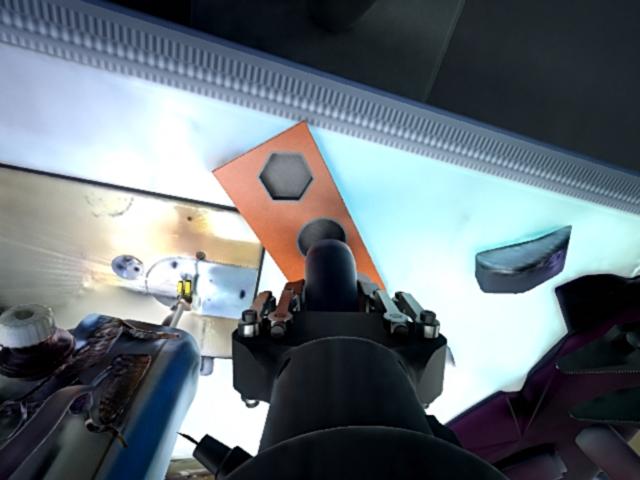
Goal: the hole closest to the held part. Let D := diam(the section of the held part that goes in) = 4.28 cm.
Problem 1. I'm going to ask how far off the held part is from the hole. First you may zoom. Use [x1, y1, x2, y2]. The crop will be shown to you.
[250, 170, 420, 340]
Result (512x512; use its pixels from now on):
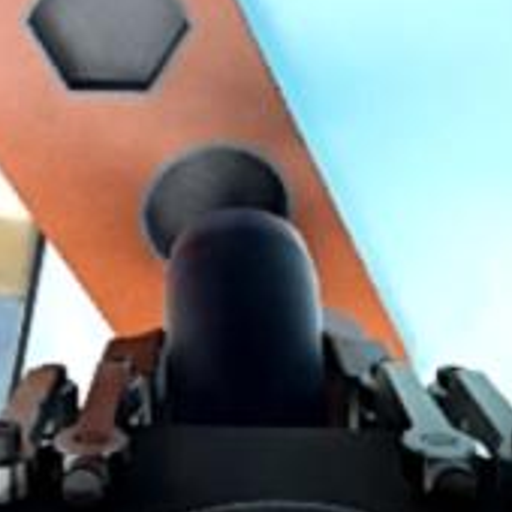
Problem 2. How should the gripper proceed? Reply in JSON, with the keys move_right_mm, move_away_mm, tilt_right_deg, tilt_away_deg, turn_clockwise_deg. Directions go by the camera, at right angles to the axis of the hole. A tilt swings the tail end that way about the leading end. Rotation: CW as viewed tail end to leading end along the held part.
{"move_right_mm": -2.7, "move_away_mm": -10.5, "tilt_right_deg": 9, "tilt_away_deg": -9, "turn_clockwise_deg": 0}
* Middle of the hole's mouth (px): (217, 214)
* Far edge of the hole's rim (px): (234, 272)
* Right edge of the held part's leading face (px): (306, 247)
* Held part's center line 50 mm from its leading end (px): (244, 389)
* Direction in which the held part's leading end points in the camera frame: [0.00, -0.61, 0.79]
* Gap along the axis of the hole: 1.13 cm
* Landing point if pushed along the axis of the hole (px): (233, 240)
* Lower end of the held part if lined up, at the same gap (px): (222, 231)
